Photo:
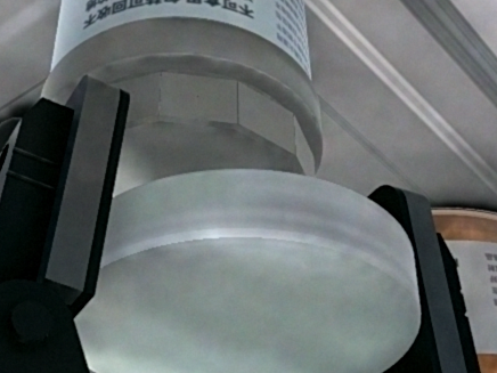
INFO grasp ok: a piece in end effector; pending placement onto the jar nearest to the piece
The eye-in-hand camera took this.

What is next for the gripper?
Move the piece 10 mm left and 8 mm away from the camera. Then push it straight on.
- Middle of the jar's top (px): (177, 206)
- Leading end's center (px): (238, 271)
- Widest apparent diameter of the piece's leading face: 348 px
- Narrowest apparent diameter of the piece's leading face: 183 px
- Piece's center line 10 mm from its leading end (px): (238, 330)
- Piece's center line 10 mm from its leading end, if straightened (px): (238, 329)
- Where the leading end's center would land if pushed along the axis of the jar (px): (236, 177)
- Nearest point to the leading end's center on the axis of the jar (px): (175, 298)
